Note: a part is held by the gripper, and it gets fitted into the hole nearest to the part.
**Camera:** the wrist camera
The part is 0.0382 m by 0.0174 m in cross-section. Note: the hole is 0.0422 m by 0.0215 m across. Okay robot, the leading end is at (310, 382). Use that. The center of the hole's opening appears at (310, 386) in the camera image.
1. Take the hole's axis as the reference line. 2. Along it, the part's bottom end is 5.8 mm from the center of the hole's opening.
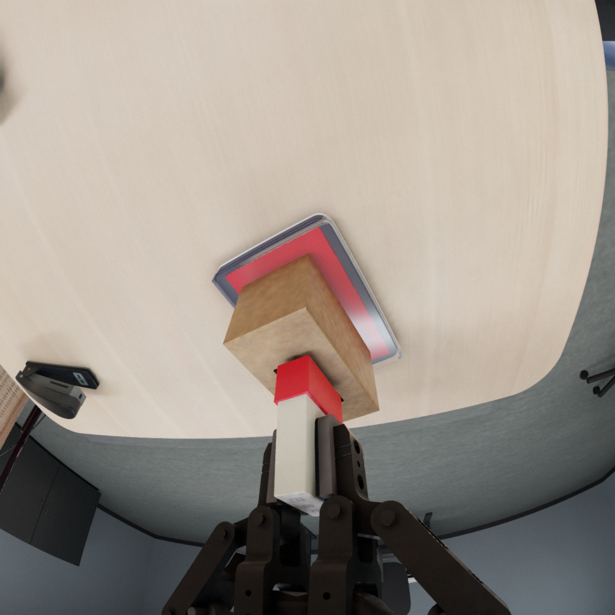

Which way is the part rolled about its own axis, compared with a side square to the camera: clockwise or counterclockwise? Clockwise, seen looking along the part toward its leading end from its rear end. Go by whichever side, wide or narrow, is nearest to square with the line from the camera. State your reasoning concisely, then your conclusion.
Across its leading end, its midline runs from (296, 387) to (326, 377)
Square to the camera, that would run from (293, 382) to (328, 382)
So it's rolled about 28° counterclockwise
=> counterclockwise
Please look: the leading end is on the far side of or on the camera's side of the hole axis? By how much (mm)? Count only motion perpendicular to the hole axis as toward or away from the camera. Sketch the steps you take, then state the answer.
Leading end at (310, 382), hole at (310, 386)
Gap along the axis ≈ 5.8 mm
Pushed straight in, it lands at (311, 374)
Its miss has a component of 12.4 px towards the camera
Scale that way ≈ 1.19 px/mm
Offset = 12.4 / 1.19 = 10.4 mm
=> camera's side, 10.4 mm
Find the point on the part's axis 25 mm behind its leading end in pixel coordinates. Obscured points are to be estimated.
(310, 424)
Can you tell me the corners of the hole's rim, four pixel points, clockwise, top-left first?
(272, 370), (308, 356), (344, 401), (312, 411)
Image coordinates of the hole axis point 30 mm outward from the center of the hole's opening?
(309, 433)
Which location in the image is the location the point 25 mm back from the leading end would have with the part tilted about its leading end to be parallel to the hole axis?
(310, 423)
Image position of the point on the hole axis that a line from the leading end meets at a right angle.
(310, 395)
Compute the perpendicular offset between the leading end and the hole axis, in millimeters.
10.4 mm
